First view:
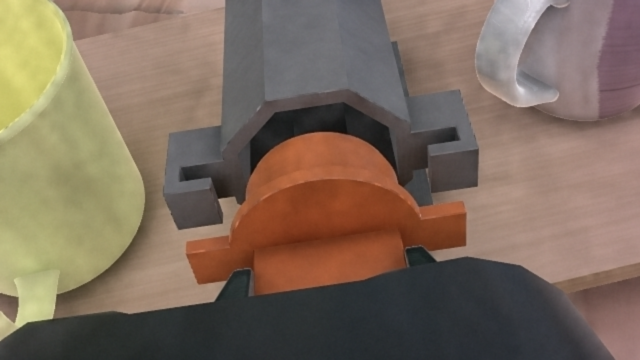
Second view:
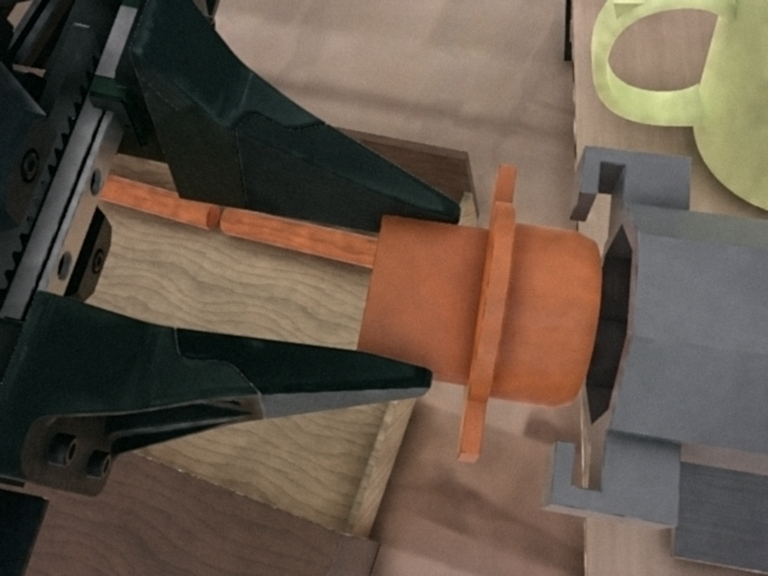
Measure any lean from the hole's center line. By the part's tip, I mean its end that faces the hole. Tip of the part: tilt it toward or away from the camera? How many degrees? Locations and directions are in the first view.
Toward, 2°
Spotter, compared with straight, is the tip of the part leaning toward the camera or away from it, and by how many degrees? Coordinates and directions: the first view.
Away from the camera, 2°
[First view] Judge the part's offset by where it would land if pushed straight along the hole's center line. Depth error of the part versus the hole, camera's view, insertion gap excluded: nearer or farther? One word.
farther
